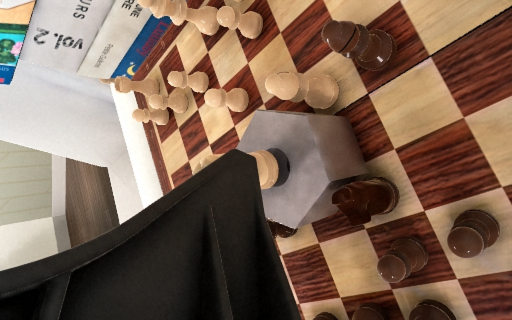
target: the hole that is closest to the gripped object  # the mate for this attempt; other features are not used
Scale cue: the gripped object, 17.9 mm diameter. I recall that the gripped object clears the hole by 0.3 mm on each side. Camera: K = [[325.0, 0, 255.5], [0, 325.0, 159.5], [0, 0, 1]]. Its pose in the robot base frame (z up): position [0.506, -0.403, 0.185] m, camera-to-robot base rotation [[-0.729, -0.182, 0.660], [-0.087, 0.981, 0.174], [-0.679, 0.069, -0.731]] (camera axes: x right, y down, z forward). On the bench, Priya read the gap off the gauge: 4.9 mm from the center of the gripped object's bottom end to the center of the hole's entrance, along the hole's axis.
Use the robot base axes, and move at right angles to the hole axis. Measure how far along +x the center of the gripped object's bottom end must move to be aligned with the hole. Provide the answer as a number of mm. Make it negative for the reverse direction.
-1.6

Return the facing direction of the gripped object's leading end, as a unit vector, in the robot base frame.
[-0.02, 0.00, -1.00]

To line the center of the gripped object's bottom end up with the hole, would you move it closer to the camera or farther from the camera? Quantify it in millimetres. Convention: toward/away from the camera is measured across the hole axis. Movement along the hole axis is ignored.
Closer, 1.8 mm

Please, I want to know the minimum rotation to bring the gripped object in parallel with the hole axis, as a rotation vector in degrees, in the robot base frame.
[0, -1, 0]

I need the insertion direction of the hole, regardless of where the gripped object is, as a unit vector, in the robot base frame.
[0.00, 0.00, -1.00]

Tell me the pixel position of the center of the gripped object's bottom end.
(264, 169)

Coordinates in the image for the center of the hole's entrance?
(274, 167)

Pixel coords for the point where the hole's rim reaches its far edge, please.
(259, 169)

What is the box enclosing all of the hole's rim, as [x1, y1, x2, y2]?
[259, 147, 290, 186]

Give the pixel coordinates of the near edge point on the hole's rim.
(289, 165)

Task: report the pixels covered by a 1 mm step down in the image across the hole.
2.1

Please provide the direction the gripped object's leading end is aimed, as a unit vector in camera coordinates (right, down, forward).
[0.69, -0.06, 0.72]

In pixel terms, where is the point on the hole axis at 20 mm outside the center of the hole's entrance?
(244, 171)

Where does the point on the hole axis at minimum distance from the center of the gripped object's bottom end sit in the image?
(267, 168)

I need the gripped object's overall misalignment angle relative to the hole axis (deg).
1.1°
